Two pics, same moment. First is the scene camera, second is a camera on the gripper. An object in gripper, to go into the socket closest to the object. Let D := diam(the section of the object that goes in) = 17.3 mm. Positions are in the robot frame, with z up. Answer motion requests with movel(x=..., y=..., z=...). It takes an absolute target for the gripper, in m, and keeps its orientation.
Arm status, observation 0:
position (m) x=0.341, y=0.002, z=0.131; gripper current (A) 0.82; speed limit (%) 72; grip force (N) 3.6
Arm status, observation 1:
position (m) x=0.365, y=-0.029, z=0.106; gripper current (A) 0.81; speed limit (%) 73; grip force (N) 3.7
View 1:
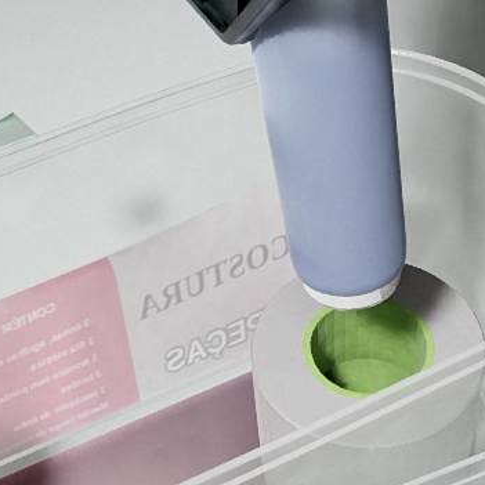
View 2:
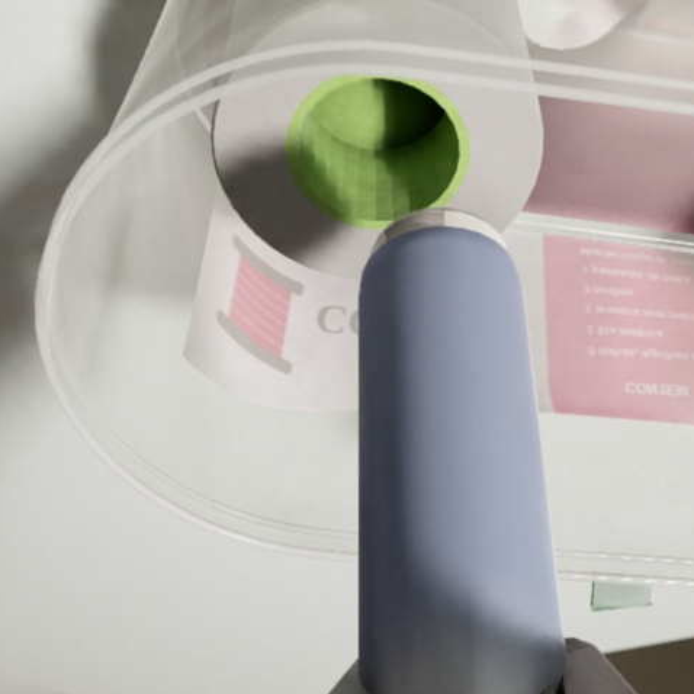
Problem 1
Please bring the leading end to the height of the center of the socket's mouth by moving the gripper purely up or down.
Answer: movel(x=0.365, y=-0.029, z=0.081)
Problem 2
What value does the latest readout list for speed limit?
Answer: 73%
